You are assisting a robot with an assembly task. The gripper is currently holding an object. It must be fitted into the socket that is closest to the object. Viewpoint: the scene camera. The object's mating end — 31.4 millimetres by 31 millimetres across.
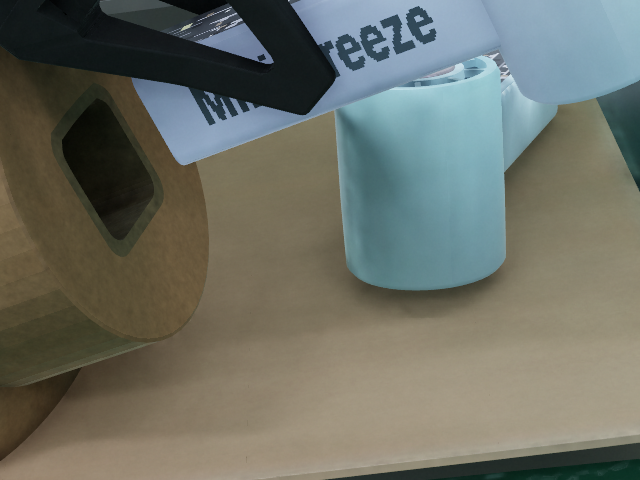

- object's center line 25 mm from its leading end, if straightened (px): x=248, y=66
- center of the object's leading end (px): x=171, y=97
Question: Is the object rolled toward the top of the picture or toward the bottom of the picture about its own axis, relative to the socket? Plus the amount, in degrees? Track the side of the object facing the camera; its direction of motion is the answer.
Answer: down, 1°
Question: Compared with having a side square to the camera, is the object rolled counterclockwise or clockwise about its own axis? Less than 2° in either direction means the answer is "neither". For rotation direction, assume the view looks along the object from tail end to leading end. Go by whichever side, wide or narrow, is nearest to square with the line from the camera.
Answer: counterclockwise
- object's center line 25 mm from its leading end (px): x=249, y=67
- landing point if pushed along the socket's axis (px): x=88, y=131
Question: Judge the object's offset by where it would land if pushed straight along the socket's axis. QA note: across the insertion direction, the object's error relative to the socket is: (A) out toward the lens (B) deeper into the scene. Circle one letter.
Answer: A
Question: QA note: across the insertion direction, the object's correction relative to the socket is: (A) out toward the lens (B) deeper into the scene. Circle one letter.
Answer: B
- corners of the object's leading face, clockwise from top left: x=161, y=25, x=214, y=120, x=181, y=172, x=125, y=73
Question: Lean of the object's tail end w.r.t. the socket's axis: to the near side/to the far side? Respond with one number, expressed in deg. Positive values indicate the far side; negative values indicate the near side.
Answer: 1
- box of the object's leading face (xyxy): [125, 25, 214, 172]
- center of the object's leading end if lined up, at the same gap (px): x=192, y=136
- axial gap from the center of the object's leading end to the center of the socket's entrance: 28.4 mm
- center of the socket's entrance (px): x=109, y=168
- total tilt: 1°
